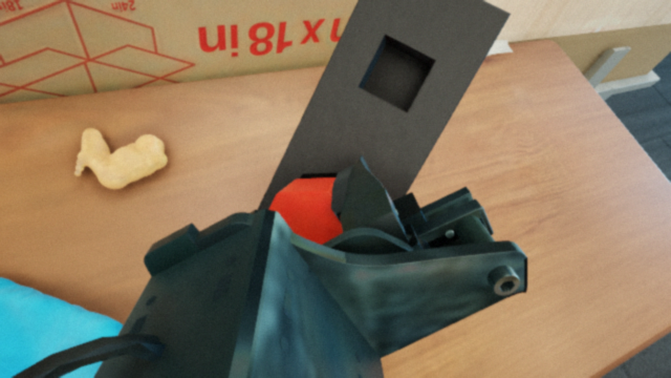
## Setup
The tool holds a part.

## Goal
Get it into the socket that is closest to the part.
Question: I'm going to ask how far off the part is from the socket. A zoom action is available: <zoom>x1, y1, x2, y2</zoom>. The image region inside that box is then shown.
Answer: <zoom>250, 130, 400, 280</zoom>
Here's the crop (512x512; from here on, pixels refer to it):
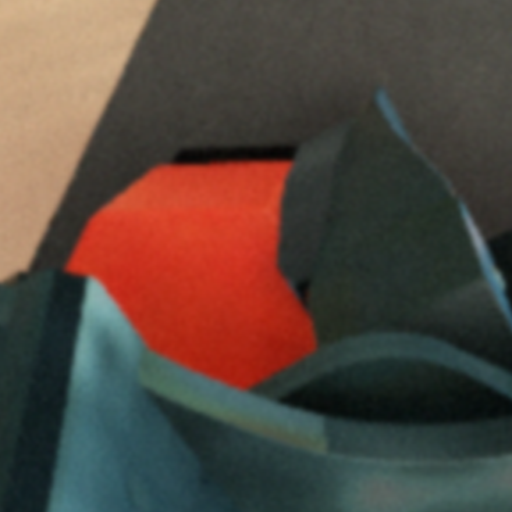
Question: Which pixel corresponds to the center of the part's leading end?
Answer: (237, 288)
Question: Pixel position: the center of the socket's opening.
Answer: (255, 267)
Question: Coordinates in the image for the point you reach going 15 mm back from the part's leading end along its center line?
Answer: (215, 326)
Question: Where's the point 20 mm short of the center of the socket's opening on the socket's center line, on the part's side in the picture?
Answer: (221, 304)
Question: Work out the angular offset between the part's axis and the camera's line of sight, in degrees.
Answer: 18
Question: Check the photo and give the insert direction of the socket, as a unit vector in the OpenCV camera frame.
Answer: [0.16, -0.16, 0.97]
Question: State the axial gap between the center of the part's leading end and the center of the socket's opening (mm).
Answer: 11.3
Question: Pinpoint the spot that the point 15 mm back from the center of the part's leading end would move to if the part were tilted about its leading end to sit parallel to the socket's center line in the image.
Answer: (208, 320)
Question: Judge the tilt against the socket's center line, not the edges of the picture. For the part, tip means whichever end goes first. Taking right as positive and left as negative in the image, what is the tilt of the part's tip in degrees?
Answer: -3°
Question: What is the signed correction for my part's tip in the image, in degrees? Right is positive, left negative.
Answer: 3°
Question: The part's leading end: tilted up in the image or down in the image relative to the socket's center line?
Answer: up
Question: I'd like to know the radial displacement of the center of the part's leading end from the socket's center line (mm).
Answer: 0.1
